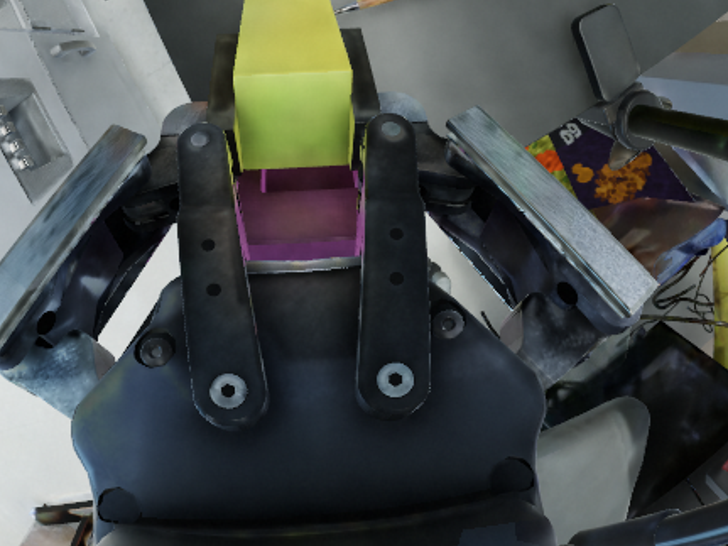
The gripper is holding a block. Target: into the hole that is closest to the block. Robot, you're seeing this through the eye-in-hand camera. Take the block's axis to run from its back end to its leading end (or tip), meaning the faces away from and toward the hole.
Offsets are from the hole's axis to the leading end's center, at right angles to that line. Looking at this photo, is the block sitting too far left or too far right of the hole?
It's sitting too far left.
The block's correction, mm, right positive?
4.9 mm
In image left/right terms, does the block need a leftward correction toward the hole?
No
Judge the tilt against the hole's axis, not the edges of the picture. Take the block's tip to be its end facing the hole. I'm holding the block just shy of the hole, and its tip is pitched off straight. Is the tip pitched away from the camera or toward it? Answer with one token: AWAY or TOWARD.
TOWARD
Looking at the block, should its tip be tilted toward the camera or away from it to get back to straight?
away
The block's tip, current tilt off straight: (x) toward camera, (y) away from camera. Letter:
x
